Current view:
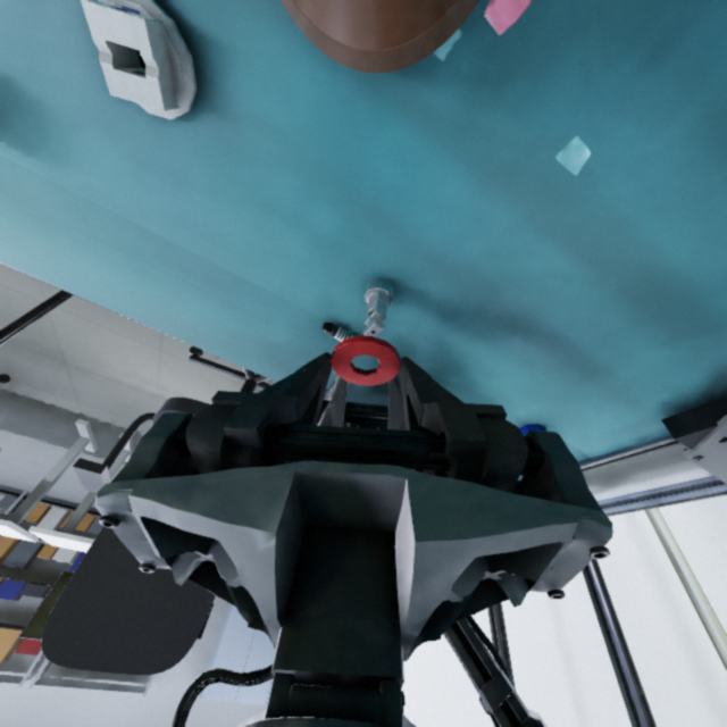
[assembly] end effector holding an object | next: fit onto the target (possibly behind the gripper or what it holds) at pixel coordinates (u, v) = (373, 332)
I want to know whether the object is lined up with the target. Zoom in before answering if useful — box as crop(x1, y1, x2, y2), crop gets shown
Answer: crop(300, 290, 420, 410)
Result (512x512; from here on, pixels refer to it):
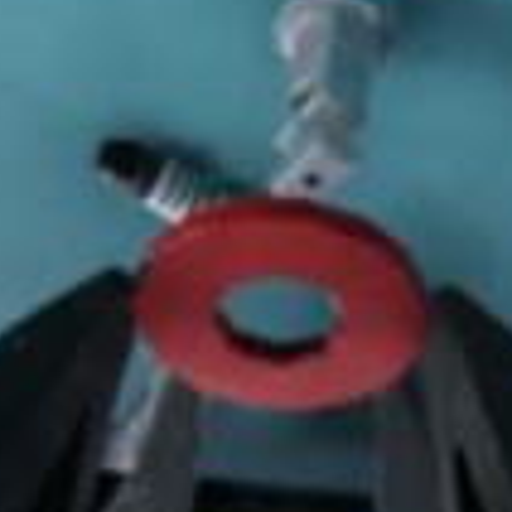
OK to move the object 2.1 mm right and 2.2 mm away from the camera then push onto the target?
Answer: Not yet. That move goes the wrong way. Swing the object's tail end 3° left and 3° toward the camera, pivoting on its leading end. Move the object 2.1 mm right and 2.2 mm toward the camera. Then guide it straight on.
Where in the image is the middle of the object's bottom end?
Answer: (280,298)
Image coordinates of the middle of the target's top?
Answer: (312,180)
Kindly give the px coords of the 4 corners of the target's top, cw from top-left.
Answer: (269,191), (318,144), (356,169), (306,215)
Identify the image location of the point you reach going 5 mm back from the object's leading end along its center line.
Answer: (278,324)
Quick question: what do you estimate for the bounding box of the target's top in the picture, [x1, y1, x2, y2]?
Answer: [269, 144, 356, 215]
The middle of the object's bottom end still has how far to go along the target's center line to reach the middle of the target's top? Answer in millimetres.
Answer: 25.1 mm
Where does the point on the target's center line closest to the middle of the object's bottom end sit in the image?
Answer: (296,290)
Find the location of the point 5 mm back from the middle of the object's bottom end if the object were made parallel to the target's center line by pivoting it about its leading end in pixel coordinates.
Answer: (276,322)
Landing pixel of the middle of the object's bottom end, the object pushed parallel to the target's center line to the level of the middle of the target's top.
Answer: (297,189)
